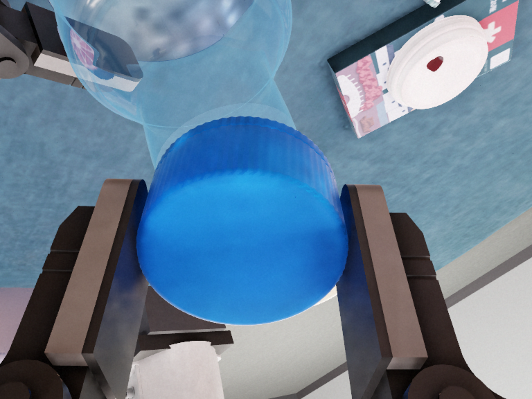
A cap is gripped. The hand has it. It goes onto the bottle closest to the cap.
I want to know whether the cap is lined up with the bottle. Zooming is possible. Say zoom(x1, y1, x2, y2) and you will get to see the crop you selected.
zoom(90, 30, 360, 300)
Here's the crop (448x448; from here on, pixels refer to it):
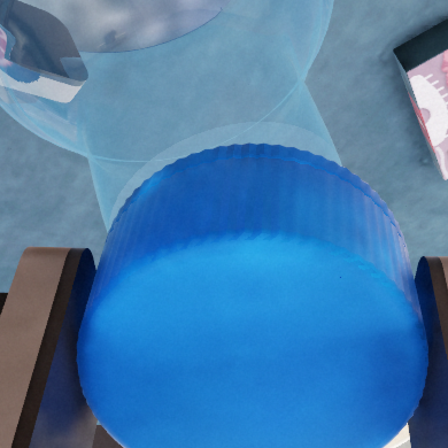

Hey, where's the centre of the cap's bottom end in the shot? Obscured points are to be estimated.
(256, 278)

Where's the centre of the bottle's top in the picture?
(231, 214)

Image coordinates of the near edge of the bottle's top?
(200, 131)

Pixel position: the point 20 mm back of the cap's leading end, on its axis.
(253, 384)

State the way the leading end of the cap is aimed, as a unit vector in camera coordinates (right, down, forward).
[-0.02, -0.60, 0.80]

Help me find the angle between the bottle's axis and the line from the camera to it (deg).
52°

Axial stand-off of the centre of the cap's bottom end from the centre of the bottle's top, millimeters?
10.0 mm

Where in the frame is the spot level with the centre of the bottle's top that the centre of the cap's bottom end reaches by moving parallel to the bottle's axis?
(236, 223)

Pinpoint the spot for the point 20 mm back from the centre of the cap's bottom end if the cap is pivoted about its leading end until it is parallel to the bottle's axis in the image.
(304, 408)

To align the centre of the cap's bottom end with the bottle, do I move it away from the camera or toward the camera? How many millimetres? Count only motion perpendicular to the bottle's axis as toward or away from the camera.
toward, 2.4 mm

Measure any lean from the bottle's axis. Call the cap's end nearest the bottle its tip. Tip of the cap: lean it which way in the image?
Left

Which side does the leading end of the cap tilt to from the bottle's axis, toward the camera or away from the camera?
away

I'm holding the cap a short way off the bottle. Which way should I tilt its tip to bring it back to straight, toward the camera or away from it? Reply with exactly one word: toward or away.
toward

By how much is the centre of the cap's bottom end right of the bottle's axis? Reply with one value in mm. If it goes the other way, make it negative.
0.3
